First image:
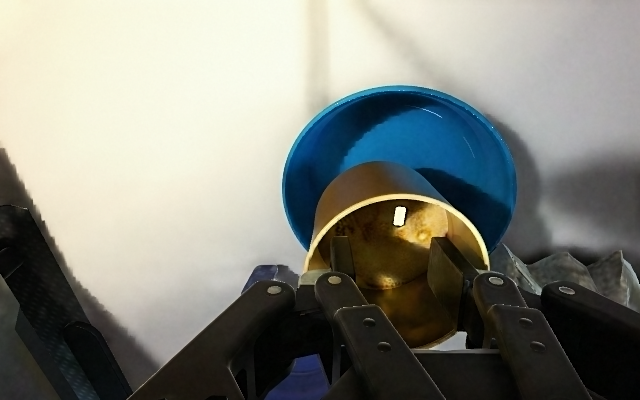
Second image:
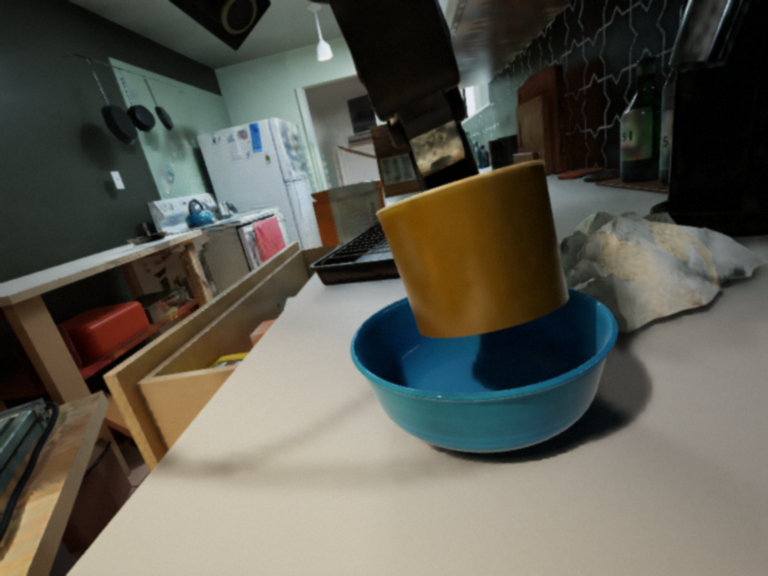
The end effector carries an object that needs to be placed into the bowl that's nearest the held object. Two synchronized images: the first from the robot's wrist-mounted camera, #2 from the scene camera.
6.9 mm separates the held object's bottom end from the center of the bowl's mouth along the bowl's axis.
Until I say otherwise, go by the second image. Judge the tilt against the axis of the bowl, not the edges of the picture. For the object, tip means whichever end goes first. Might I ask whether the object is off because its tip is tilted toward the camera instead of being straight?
Yes
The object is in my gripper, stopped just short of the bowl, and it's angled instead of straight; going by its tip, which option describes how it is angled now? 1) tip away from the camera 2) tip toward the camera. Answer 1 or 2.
2
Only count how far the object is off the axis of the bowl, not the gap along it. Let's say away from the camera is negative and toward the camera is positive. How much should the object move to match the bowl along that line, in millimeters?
-6.9 mm
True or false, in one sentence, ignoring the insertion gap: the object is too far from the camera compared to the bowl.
False, it is not too far from the camera.
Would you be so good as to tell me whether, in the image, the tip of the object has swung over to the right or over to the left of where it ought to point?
It has swung 7° over to the right.
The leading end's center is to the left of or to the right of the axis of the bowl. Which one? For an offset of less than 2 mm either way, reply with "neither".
Right
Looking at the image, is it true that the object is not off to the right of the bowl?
No
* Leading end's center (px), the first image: (377, 222)
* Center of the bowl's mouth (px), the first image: (392, 202)
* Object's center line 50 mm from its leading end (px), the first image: (393, 275)
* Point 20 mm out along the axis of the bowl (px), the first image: (392, 222)
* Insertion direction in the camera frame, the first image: [0.17, -0.47, 0.86]
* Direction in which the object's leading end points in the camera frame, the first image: [0.01, -0.37, 0.93]
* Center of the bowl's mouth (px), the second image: (471, 321)
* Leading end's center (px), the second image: (489, 311)
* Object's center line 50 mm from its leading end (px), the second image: (460, 202)
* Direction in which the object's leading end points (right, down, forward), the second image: [0.28, 0.95, 0.12]
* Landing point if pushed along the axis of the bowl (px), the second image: (491, 326)
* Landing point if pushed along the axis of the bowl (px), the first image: (378, 215)
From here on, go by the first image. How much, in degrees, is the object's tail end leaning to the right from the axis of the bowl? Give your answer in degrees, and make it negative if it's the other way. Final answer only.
9
